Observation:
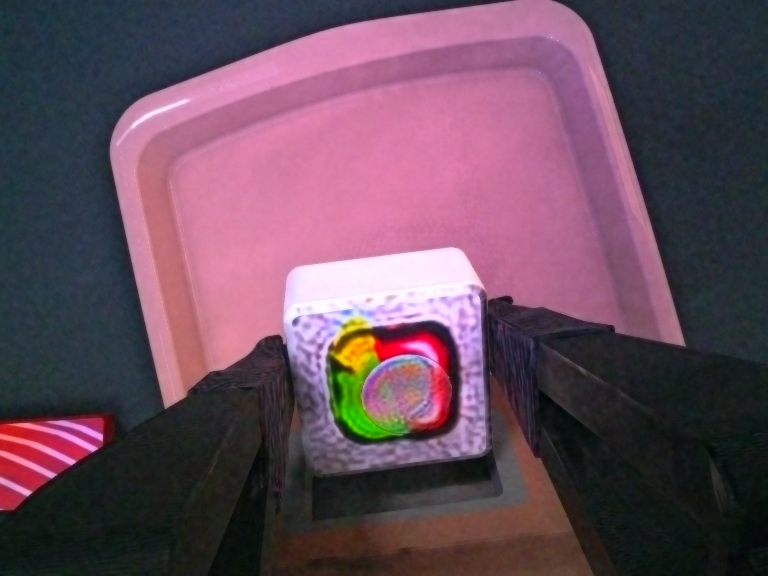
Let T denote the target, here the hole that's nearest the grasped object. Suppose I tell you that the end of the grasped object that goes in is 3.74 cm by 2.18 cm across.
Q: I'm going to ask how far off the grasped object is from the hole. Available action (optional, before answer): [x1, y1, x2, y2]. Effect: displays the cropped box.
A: [200, 170, 600, 570]
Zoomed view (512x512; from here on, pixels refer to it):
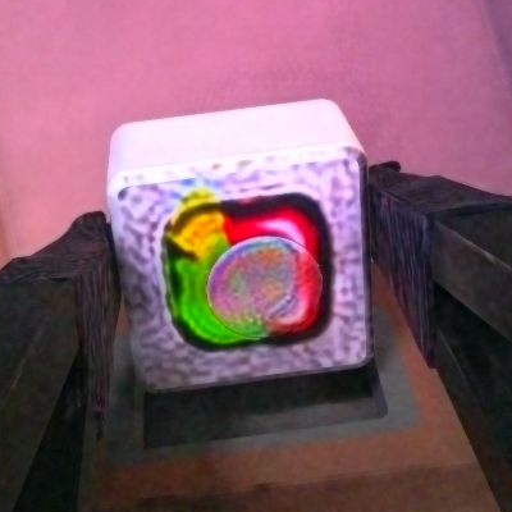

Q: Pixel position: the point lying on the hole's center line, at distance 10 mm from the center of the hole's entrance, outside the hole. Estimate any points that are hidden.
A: [250, 332]

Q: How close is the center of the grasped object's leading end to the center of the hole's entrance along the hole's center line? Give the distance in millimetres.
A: 3 mm

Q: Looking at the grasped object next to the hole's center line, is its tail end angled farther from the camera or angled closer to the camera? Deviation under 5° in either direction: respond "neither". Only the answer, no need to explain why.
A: Farther

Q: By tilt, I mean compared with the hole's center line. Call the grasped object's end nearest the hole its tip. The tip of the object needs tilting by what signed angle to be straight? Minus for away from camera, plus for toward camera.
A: -10°

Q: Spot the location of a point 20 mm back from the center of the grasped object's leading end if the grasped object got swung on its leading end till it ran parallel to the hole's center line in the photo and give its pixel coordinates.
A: [241, 251]

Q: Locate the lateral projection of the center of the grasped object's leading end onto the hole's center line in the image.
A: [253, 363]

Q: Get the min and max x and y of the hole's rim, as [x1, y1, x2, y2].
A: [133, 316, 391, 450]

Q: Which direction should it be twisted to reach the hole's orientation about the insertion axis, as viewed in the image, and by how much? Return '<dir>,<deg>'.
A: clockwise,2

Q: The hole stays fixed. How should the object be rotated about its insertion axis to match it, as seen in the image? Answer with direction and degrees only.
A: clockwise 2 degrees

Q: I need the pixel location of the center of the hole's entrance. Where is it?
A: [255, 378]

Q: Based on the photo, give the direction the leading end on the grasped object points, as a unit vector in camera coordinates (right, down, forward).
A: [0.09, 0.93, 0.36]

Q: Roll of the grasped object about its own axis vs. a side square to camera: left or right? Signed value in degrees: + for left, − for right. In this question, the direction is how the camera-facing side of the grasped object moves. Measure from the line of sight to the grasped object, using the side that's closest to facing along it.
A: -3

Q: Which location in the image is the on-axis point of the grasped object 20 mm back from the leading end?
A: [241, 239]

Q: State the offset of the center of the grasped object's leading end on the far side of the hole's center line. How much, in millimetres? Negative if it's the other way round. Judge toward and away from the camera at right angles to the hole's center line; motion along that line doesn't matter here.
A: +3

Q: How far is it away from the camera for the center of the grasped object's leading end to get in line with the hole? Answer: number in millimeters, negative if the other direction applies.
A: -3

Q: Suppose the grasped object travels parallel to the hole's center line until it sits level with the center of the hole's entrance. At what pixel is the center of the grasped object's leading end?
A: [253, 364]
